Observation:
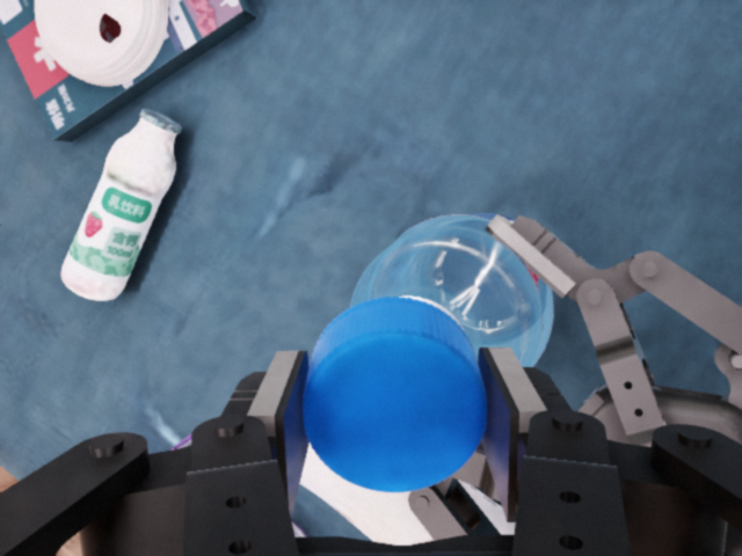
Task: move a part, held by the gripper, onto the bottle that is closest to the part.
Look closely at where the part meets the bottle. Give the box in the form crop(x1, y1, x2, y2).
crop(280, 250, 560, 530)
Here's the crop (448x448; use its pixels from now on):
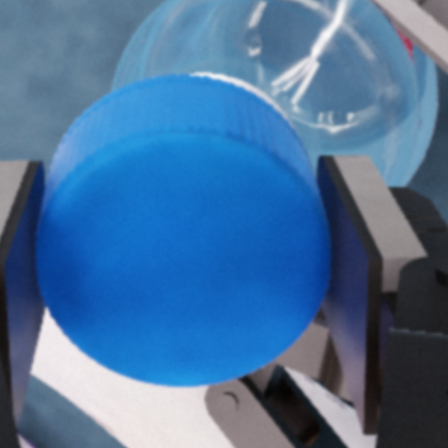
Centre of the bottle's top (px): (207, 171)
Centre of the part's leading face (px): (180, 197)
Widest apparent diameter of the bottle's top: 201 px
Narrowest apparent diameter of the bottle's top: 186 px
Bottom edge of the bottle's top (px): (206, 268)
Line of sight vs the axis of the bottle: 19 degrees
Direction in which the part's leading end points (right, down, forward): [0.02, -0.33, 0.94]
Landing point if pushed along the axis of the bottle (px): (207, 168)
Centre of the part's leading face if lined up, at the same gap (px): (180, 201)
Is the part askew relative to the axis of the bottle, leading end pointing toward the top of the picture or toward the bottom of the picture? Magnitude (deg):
Up, 12 degrees
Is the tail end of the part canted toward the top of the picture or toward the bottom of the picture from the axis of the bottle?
Down
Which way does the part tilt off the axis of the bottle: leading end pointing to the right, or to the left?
Left
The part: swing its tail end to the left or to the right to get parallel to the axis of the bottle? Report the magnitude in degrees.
Left, 14 degrees
